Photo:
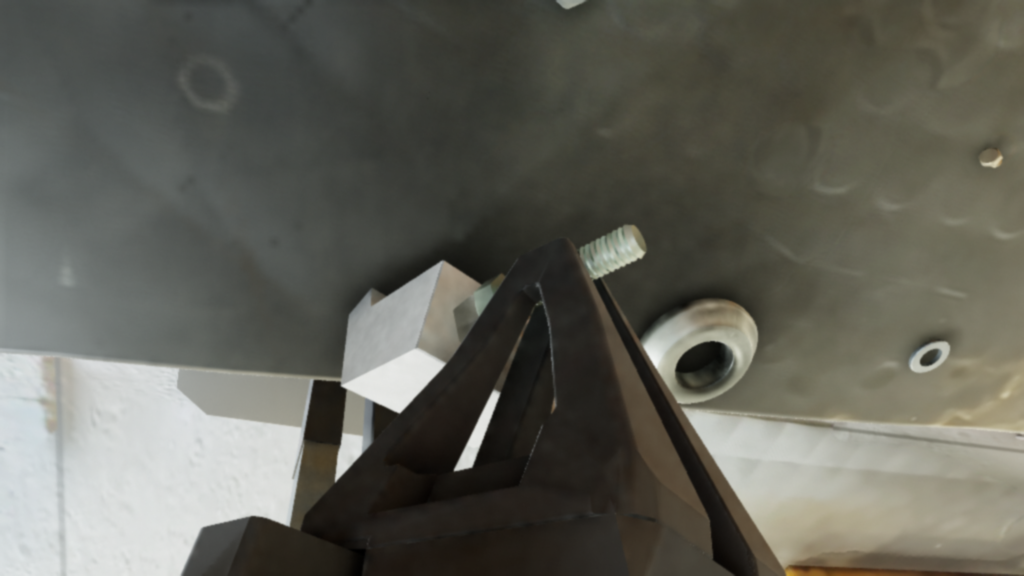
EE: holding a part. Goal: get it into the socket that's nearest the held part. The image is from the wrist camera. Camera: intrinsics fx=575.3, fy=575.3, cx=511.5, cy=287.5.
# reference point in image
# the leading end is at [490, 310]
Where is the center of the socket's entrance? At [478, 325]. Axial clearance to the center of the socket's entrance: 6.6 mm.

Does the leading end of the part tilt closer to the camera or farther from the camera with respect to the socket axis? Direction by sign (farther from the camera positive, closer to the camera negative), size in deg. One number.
-14
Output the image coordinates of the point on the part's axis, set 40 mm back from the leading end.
[627, 244]
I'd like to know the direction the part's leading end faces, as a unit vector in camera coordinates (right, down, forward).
[-0.79, 0.40, 0.47]
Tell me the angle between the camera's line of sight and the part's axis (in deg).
59°
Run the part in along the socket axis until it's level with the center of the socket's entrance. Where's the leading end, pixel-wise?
[475, 318]
